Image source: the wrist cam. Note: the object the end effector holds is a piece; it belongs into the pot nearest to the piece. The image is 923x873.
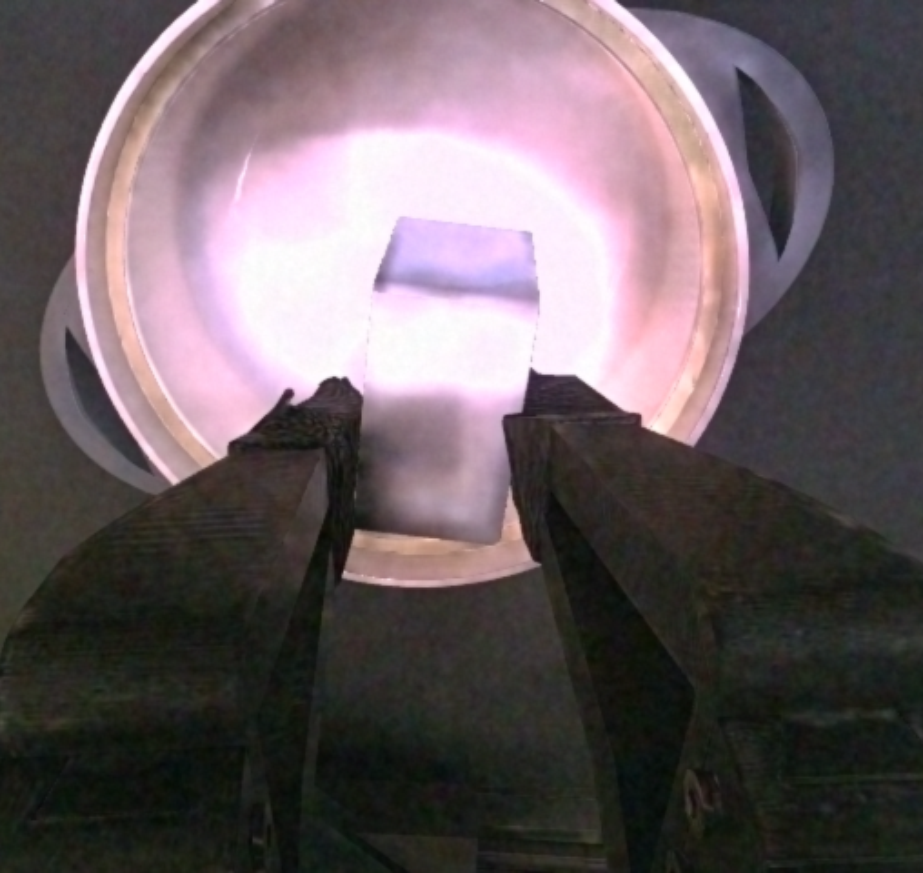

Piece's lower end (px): [451, 331]
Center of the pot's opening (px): [407, 312]
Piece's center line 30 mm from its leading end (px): [442, 406]
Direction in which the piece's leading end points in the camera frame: [0.08, -0.47, 0.88]
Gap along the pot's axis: 3.1 mm
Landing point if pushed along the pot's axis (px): [452, 324]
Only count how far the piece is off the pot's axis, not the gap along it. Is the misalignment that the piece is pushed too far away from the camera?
Yes
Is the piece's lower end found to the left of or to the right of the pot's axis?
Right
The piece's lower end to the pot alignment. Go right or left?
Left
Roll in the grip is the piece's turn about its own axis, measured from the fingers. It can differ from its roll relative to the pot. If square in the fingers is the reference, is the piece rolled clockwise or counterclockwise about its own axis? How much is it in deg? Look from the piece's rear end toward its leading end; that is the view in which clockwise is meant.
Clockwise, 7 deg
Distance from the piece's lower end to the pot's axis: 8.3 mm
